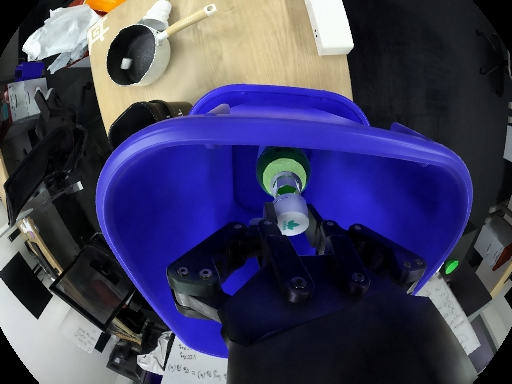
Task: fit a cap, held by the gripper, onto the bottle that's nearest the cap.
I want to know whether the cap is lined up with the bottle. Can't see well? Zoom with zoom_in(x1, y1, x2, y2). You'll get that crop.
zoom_in(230, 150, 330, 250)
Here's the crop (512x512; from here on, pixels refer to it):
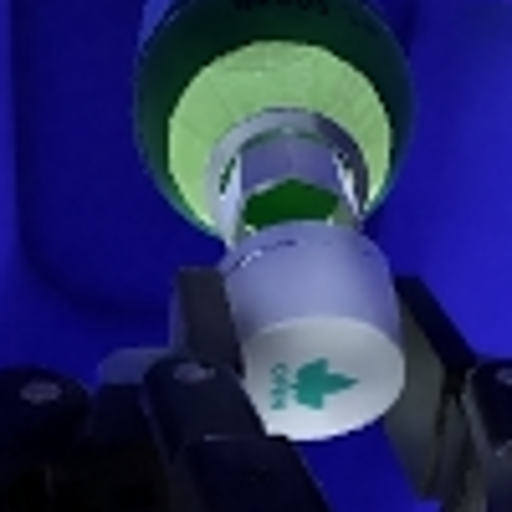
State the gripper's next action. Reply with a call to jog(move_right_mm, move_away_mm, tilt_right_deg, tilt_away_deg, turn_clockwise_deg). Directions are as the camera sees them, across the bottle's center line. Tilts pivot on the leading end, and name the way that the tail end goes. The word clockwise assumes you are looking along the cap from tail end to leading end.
jog(-0.1, -2.3, 0, -15, 0)
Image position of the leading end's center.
x=300, y=286
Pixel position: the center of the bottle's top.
x=293, y=235
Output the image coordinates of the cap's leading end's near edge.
x=291, y=220
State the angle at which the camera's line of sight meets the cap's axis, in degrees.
47
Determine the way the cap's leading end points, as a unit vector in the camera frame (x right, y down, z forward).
[0.02, -0.67, 0.74]
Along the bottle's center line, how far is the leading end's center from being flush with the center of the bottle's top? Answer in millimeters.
13.6 mm
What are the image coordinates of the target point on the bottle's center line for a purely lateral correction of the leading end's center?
x=298, y=274
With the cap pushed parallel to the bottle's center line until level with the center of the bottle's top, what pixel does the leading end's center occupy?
x=295, y=246
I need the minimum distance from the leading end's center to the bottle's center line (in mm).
2.3
